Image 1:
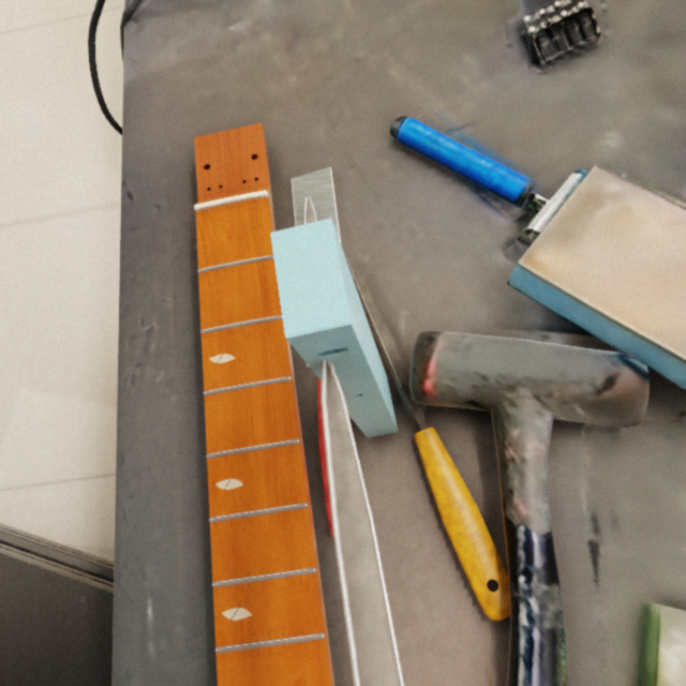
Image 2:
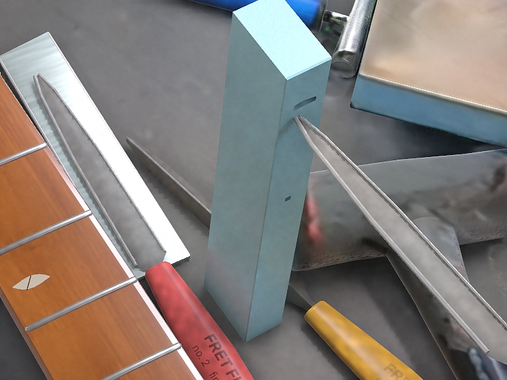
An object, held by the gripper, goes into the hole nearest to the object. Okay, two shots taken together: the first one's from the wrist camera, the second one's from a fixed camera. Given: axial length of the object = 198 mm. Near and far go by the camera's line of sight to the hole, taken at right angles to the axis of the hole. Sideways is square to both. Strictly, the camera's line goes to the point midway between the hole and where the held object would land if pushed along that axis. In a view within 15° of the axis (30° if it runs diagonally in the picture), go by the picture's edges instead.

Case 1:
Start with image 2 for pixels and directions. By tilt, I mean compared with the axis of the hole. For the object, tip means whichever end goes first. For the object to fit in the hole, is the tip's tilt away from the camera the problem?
Yes
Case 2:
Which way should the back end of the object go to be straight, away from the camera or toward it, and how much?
Away from the camera, 5 degrees.
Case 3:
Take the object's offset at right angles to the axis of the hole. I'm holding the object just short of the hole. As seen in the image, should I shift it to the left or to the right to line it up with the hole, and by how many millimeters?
To the right, 4.6 mm
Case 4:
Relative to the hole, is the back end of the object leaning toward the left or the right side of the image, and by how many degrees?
Toward the right side, 3 degrees
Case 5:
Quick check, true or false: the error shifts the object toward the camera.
False
